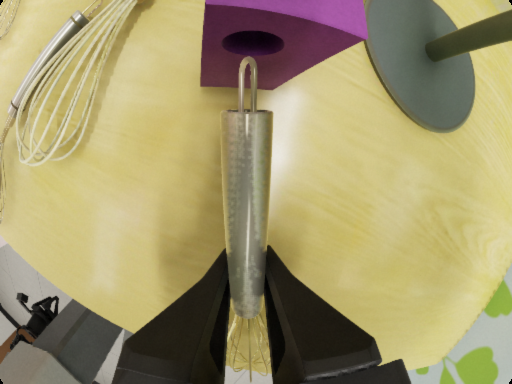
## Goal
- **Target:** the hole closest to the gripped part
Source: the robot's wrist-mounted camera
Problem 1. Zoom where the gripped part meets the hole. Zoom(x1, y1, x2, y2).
zoom(110, 0, 410, 300)
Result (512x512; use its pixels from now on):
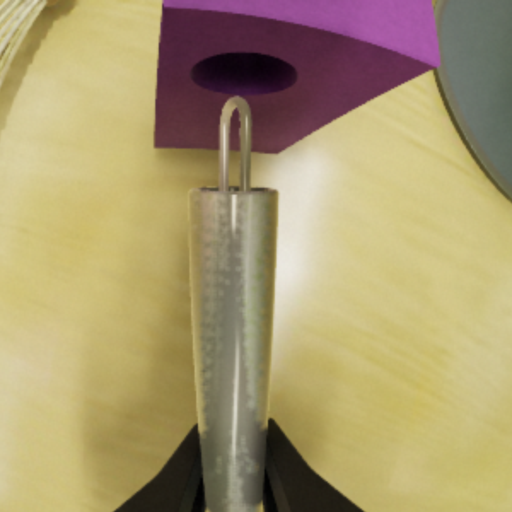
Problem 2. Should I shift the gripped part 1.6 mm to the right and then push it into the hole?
Not yet. Swing the gripped part's back end 11 degrees nearer to the camera, pivoting on its leading end. Then make that move, and slide it straight in.
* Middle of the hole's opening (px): (244, 76)
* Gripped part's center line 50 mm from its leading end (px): (233, 334)
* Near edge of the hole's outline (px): (245, 52)
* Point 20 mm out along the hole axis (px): (241, 171)
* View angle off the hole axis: 65 degrees
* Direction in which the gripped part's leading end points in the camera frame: [0.02, -0.91, -0.42]
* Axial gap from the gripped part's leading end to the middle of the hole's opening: 4.7 mm
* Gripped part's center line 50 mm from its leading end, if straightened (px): (229, 351)
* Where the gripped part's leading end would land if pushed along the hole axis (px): (235, 75)
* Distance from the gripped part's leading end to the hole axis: 1.6 mm
